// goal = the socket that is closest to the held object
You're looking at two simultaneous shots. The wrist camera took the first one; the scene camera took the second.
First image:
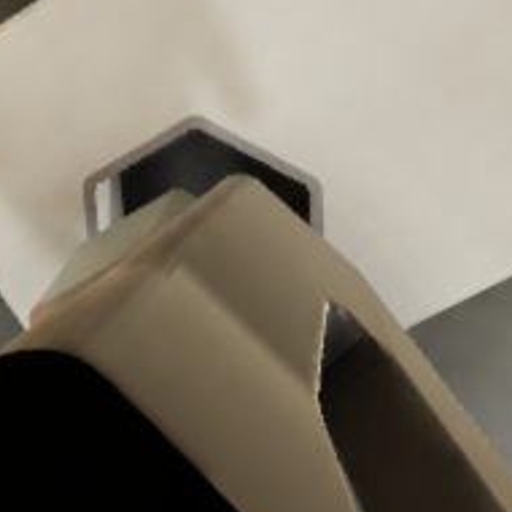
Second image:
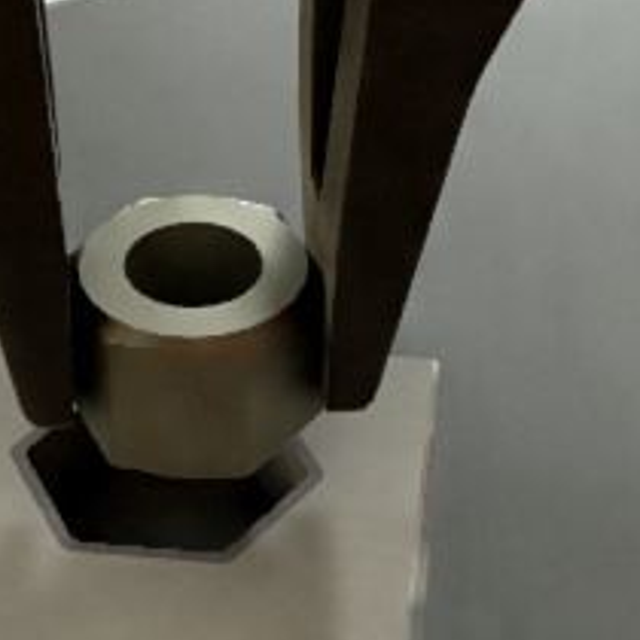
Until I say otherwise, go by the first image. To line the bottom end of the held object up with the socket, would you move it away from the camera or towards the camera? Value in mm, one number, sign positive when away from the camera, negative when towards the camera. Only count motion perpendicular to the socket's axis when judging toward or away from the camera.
-2.6
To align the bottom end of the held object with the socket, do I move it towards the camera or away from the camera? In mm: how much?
towards, 2.6 mm
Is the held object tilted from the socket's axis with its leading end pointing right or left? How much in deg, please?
right, 1°
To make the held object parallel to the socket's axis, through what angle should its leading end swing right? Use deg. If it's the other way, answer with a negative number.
-1
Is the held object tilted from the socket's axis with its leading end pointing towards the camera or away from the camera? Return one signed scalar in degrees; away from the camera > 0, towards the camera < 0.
1
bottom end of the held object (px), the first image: [186, 297]
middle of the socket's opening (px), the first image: [204, 246]
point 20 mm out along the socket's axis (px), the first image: [155, 382]
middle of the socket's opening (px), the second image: [166, 463]
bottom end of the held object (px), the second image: [195, 404]
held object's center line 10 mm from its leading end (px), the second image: [193, 299]
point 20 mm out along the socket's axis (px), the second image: [163, 247]
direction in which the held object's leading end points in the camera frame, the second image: [-0.01, 0.81, 0.58]
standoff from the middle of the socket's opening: 4.6 mm
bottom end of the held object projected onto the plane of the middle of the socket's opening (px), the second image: [195, 451]
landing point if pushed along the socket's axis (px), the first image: [195, 271]
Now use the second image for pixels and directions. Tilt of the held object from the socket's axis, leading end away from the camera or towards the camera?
away
